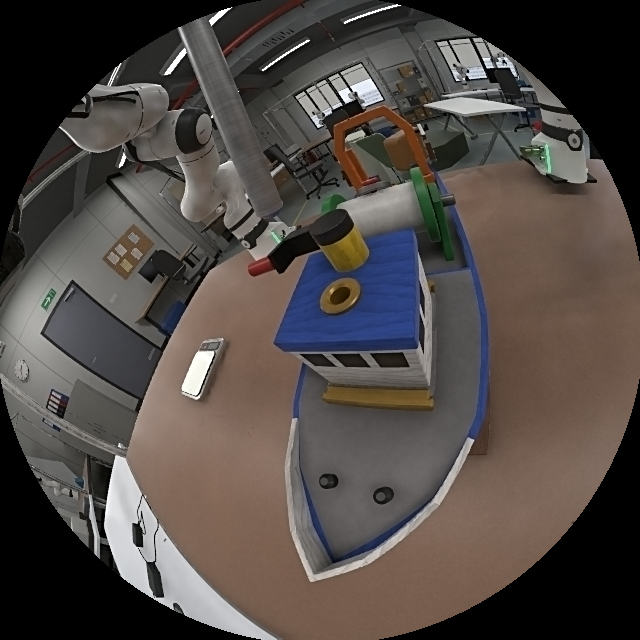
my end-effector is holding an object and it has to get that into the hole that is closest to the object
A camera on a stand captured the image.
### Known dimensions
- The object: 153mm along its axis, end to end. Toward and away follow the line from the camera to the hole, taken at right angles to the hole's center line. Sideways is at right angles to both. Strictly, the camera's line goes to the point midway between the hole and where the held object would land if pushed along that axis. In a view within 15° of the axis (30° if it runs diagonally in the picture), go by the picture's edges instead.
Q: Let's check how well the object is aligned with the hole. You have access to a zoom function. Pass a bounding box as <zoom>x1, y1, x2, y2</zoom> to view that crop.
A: <zoom>160, 110, 410, 360</zoom>
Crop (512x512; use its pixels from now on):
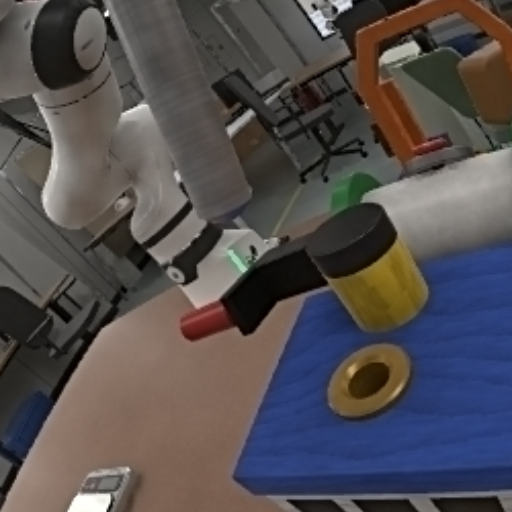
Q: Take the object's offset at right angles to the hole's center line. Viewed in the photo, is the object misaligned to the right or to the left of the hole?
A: Left
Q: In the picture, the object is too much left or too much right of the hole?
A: Too much left
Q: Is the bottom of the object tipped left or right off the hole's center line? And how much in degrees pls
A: left, 15 degrees
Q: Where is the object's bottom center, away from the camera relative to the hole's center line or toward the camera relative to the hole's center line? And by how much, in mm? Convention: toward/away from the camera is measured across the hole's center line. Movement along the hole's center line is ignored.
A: away, 1 mm
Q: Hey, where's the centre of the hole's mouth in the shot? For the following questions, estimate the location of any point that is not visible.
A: [366, 376]
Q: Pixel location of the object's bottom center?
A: [229, 216]
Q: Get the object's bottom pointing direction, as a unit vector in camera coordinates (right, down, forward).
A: [0.26, 0.64, 0.72]
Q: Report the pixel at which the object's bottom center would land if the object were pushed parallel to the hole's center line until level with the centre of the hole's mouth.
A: [358, 379]
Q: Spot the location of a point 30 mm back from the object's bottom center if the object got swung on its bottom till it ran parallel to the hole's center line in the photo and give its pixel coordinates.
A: [93, 57]
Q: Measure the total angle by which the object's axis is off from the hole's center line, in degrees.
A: 16 degrees
